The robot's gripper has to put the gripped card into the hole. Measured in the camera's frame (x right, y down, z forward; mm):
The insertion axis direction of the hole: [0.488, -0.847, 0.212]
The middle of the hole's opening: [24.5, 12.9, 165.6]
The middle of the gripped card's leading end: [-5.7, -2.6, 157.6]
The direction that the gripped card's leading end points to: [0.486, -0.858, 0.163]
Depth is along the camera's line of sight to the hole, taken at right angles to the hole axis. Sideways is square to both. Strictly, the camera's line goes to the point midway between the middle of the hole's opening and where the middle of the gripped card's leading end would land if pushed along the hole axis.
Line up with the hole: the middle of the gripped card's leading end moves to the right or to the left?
right

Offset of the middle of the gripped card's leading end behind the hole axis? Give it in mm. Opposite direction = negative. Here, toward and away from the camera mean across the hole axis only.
-9.8

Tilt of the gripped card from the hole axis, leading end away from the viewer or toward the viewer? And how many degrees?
2.9 degrees toward
